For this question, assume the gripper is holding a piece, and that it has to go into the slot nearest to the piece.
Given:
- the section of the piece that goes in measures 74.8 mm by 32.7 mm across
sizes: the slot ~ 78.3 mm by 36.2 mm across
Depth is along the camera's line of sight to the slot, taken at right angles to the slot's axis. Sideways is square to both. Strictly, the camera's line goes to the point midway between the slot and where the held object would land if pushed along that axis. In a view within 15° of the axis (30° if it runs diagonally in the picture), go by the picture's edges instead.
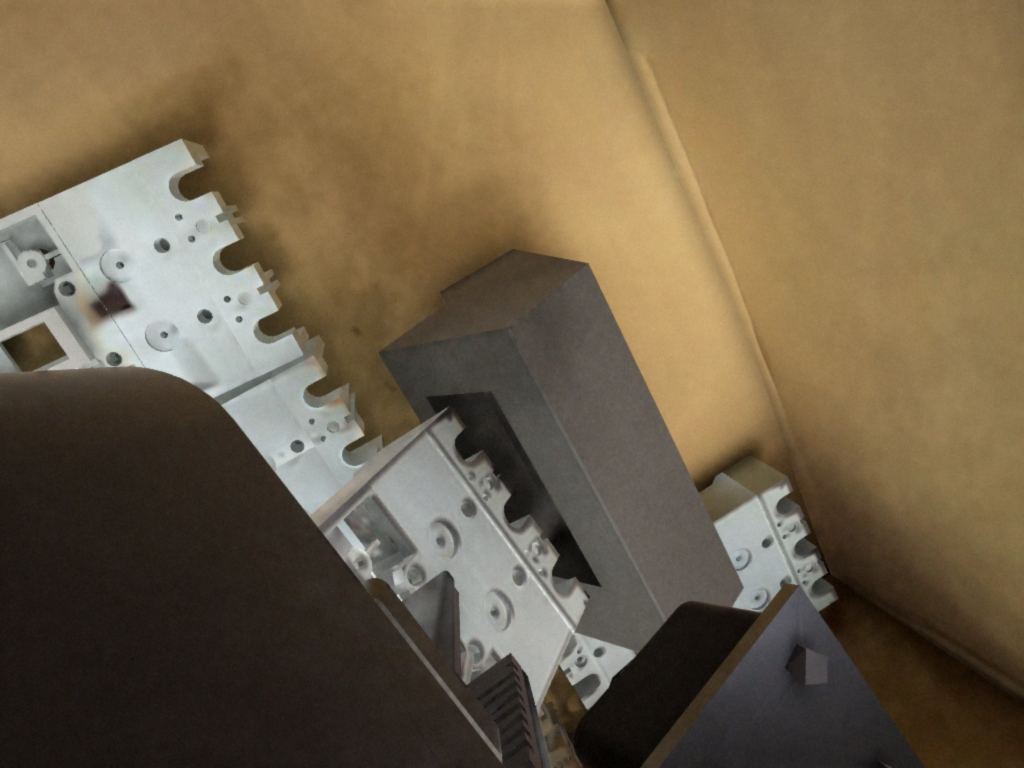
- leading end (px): x=484, y=521
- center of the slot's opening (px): x=513, y=491
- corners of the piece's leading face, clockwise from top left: x=382, y=448, x=450, y=405, x=589, y=596, x=514, y=624
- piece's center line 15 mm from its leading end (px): x=464, y=548
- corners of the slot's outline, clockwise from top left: x=425, y=396, x=491, y=391, x=602, y=587, x=530, y=571
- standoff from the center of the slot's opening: 15.1 mm
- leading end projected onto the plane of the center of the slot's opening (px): x=513, y=491
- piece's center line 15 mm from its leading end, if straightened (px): x=452, y=553
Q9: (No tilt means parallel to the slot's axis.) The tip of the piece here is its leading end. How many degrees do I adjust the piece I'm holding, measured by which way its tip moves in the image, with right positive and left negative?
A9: 5°
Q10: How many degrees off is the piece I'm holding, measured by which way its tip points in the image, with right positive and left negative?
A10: -5°
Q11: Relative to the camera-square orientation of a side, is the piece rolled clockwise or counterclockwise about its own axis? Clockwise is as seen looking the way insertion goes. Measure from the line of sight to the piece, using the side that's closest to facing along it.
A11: clockwise
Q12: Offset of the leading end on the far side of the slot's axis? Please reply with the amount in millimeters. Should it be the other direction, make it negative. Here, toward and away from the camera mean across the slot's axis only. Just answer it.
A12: -0.2
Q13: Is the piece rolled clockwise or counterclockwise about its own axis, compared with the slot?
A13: counterclockwise
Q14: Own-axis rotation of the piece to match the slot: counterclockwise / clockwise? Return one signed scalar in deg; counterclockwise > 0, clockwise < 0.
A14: -13
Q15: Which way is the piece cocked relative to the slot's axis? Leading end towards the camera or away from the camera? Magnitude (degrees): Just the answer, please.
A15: 24° away
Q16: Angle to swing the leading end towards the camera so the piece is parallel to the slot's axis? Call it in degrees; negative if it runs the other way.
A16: 24
